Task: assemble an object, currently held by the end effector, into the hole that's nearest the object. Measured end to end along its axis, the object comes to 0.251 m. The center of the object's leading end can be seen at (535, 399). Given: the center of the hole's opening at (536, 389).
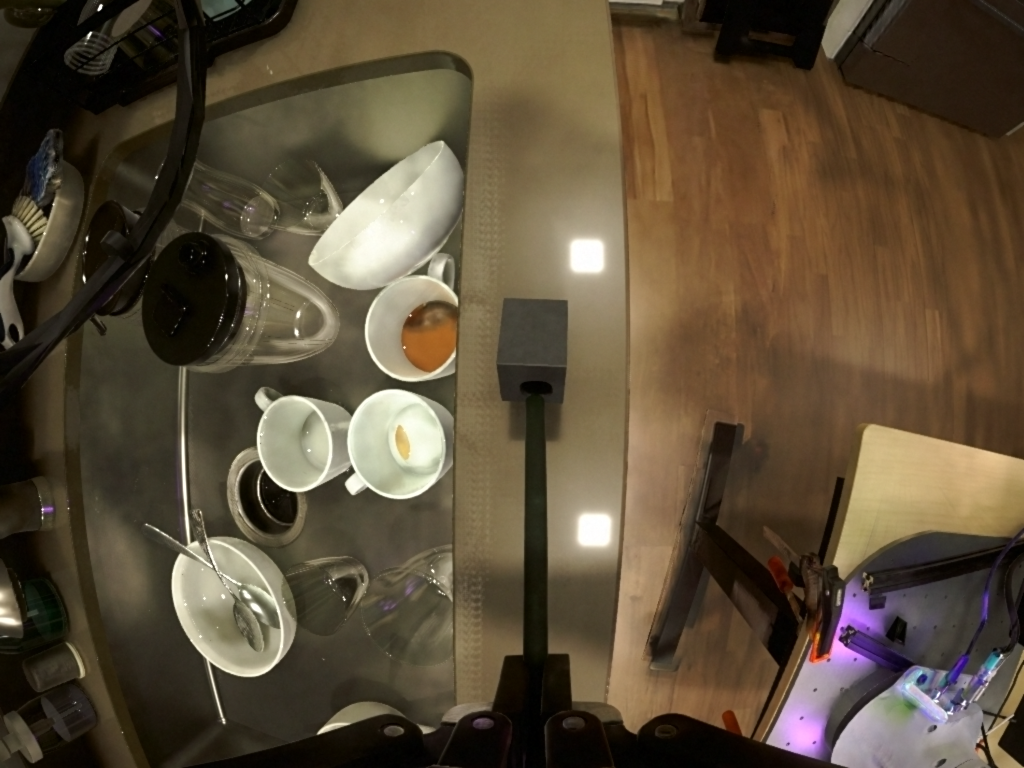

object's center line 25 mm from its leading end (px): (535, 451)
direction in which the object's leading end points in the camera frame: [0.02, -0.73, 0.68]
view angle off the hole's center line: 59.7 degrees
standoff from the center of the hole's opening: 2.9 mm
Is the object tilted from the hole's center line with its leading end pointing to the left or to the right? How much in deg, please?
3.1 degrees left
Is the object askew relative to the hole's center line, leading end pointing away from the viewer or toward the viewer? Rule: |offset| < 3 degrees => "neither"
away
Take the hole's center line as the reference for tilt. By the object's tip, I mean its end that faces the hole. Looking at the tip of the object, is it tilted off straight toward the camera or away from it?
Away
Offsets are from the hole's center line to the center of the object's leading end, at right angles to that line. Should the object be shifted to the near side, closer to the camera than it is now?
Yes
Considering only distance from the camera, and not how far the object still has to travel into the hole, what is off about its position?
It is too far from the camera
